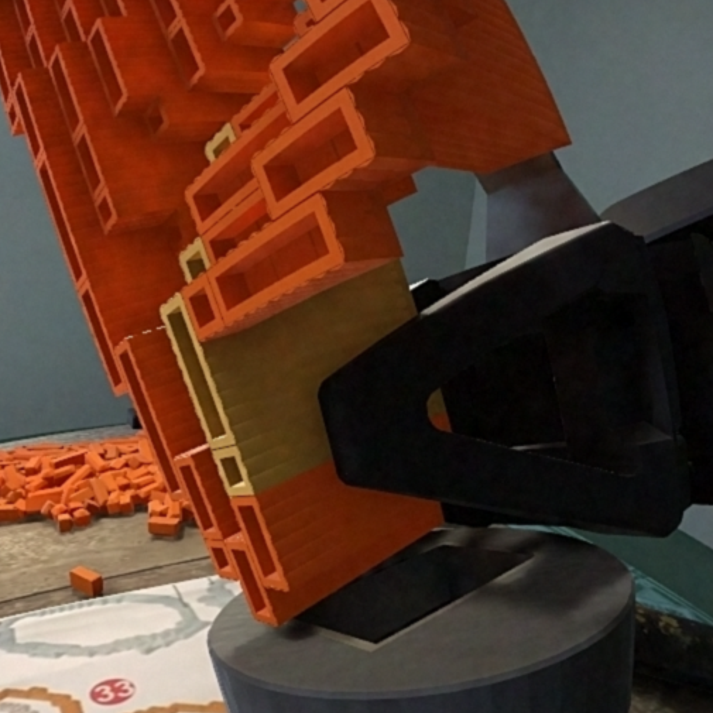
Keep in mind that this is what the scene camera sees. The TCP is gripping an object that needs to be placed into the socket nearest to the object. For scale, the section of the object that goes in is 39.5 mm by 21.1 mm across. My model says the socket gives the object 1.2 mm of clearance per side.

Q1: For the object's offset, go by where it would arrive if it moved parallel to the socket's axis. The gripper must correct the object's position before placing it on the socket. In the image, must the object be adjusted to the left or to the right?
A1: To the right
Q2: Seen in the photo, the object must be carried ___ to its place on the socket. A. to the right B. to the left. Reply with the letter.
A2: A
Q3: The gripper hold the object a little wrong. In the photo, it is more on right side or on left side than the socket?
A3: Left side
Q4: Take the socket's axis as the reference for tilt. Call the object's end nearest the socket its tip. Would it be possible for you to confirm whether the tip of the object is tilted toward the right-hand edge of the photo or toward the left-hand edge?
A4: It is tilted toward the right-hand edge.
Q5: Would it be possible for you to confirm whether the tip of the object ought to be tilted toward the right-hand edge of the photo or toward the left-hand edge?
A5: It ought to be tilted toward the left-hand edge.
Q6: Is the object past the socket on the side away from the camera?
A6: No
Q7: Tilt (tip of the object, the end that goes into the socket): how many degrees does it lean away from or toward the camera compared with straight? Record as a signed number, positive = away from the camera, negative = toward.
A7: 4°
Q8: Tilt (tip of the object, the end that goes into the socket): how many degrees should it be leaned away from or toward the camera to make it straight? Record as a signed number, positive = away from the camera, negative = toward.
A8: -4°
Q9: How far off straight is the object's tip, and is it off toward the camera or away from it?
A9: 4°, away from the camera
